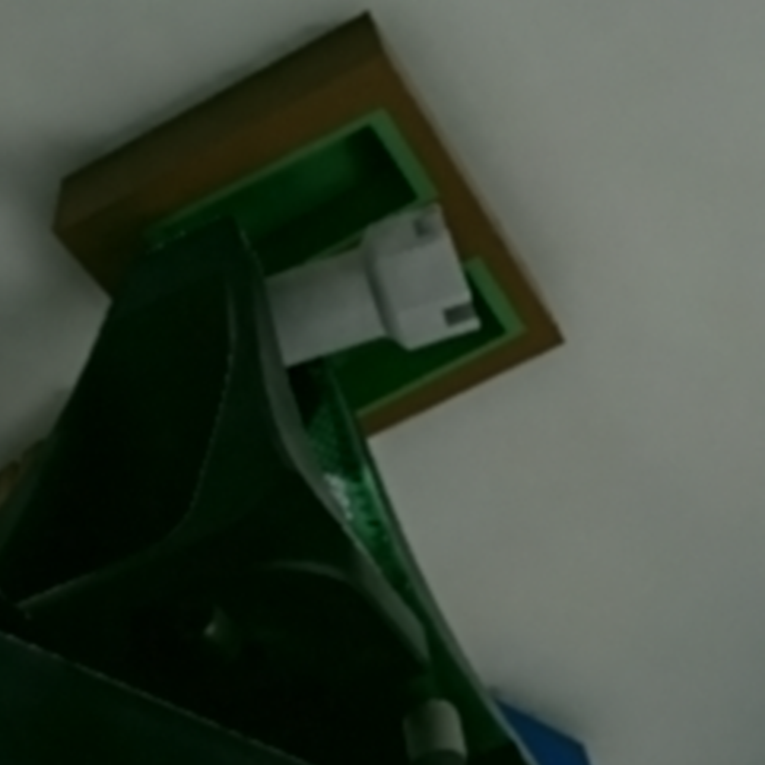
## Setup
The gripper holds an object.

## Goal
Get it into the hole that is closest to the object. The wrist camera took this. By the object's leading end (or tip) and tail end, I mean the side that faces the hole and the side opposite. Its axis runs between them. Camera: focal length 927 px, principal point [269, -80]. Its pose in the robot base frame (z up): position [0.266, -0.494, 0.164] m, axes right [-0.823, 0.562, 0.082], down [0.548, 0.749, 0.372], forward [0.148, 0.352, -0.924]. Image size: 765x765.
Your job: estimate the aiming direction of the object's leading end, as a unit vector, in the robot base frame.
[-0.01, -0.02, -1.00]
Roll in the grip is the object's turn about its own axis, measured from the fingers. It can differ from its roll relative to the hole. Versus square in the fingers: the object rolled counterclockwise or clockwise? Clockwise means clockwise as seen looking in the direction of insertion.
clockwise
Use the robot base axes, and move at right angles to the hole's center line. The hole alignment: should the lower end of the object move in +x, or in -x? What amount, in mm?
+x, 5 mm
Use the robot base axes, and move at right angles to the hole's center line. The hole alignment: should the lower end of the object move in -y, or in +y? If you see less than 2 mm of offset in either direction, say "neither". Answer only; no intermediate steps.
neither
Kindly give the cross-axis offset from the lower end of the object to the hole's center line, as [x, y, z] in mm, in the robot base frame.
[4.7, 0.3, 0.0]
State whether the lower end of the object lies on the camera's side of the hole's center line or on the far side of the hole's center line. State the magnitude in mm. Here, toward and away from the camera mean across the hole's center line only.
camera's side, 2 mm
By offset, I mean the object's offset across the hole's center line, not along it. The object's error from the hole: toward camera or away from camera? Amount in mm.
Toward camera, 2 mm.
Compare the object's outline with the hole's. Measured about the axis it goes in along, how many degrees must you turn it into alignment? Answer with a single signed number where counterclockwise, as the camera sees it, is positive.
+12 degrees
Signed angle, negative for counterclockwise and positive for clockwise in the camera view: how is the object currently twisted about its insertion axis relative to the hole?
12°
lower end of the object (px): [321, 256]
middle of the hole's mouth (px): [292, 215]
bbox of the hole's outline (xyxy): [161, 119, 421, 304]
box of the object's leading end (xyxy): [194, 204, 442, 314]
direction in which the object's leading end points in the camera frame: [-0.09, -0.39, 0.92]
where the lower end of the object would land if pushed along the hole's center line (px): [311, 202]
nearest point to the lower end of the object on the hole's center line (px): [301, 270]
